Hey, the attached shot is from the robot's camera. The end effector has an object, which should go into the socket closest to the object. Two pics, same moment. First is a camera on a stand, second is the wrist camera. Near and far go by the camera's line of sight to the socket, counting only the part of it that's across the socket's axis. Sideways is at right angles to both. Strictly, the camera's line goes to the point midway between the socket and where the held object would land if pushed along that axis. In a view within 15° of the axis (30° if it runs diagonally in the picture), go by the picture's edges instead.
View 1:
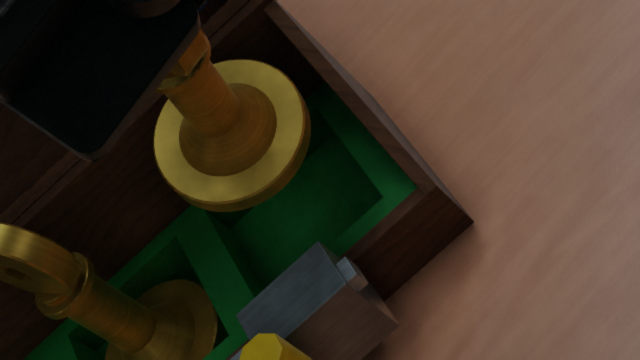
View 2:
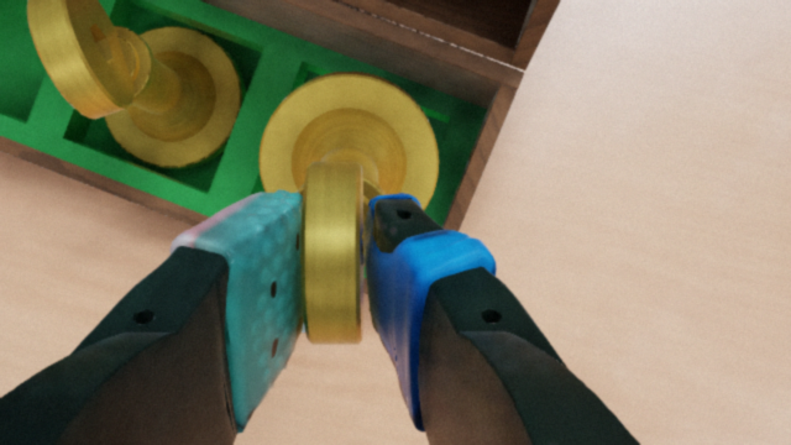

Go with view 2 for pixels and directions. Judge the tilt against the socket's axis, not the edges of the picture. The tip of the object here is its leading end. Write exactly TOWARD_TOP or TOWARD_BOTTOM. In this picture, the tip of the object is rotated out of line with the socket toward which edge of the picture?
TOWARD_TOP
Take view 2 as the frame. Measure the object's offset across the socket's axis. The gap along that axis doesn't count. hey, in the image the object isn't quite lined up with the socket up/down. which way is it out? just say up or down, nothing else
down
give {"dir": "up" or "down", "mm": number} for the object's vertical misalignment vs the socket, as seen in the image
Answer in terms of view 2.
{"dir": "down", "mm": 1.8}
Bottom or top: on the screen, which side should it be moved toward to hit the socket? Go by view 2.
top
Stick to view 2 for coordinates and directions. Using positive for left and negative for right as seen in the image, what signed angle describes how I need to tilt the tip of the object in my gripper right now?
-3°
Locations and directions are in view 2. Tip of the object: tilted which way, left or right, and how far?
3° to the left
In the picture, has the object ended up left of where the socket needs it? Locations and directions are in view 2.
No
